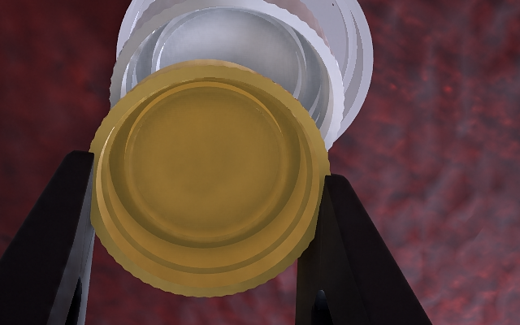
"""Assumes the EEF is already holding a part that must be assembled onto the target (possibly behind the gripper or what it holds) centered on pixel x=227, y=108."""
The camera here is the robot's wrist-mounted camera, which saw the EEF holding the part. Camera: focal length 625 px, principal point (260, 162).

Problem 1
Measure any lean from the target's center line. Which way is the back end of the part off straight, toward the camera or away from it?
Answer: Toward the camera, by 17.2°.
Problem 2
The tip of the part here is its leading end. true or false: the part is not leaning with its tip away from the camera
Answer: false
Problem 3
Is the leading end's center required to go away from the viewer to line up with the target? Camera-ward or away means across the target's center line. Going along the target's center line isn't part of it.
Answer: no
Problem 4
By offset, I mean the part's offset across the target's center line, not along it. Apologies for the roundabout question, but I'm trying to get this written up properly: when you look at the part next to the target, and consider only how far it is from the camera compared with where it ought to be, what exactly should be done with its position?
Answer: Move it closer to the camera
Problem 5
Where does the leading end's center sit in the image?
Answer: (206, 158)
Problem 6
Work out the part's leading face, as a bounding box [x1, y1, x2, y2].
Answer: [104, 58, 304, 249]
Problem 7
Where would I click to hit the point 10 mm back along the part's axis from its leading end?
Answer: (209, 180)
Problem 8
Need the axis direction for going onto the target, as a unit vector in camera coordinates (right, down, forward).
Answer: [-0.02, -0.57, 0.82]
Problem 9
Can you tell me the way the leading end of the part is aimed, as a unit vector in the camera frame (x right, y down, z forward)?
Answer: [-0.12, -0.30, 0.95]
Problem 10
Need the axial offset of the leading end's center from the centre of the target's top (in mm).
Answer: 4 mm
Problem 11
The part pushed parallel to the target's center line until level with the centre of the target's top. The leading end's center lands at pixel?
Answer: (207, 143)
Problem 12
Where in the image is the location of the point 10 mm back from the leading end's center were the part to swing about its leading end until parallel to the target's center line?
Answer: (202, 199)
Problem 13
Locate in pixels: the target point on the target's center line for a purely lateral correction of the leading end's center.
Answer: (226, 123)
